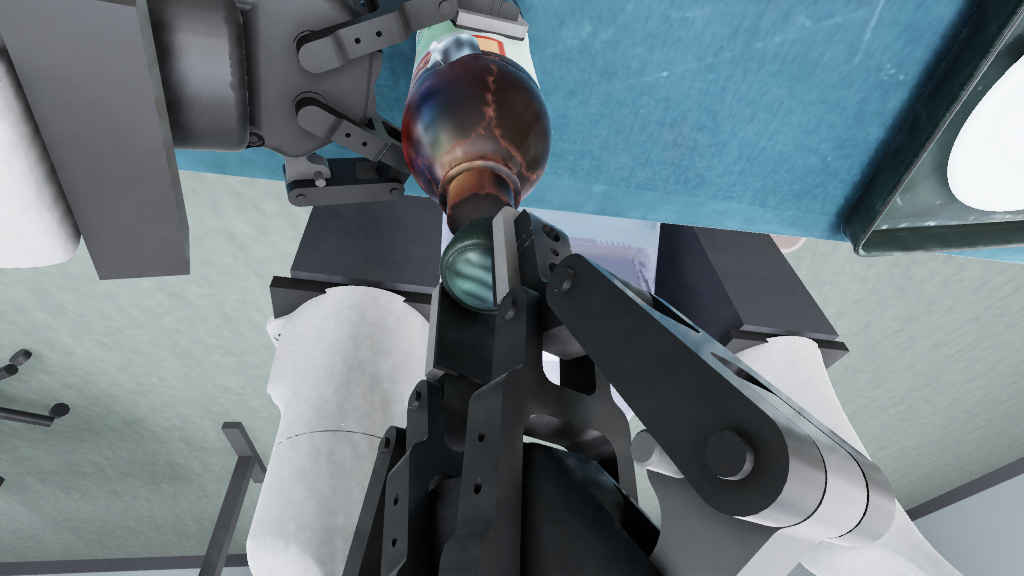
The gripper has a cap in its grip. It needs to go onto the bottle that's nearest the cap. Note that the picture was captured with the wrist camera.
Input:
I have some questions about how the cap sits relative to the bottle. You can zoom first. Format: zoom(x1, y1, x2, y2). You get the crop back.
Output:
zoom(380, 120, 560, 300)
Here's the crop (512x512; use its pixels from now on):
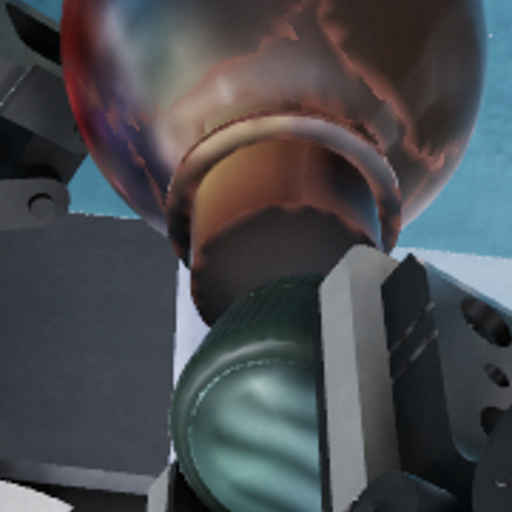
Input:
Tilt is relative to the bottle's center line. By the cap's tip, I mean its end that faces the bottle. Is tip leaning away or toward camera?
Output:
away
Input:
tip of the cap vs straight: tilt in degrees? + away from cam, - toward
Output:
+12.6°
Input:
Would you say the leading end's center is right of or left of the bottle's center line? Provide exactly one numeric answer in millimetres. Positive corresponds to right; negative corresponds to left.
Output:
+3.9
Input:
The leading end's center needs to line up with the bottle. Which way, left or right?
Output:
left
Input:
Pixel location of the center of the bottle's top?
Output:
(288, 285)
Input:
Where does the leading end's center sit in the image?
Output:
(325, 381)
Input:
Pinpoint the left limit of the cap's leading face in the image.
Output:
(209, 371)
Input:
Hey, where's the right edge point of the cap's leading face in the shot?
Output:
(444, 392)
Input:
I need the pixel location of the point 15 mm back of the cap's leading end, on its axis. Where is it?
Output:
(292, 449)
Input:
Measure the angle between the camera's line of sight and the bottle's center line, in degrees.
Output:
38.5°
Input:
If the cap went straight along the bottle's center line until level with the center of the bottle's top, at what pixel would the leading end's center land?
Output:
(318, 281)
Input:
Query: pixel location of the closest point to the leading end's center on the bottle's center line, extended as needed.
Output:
(292, 386)
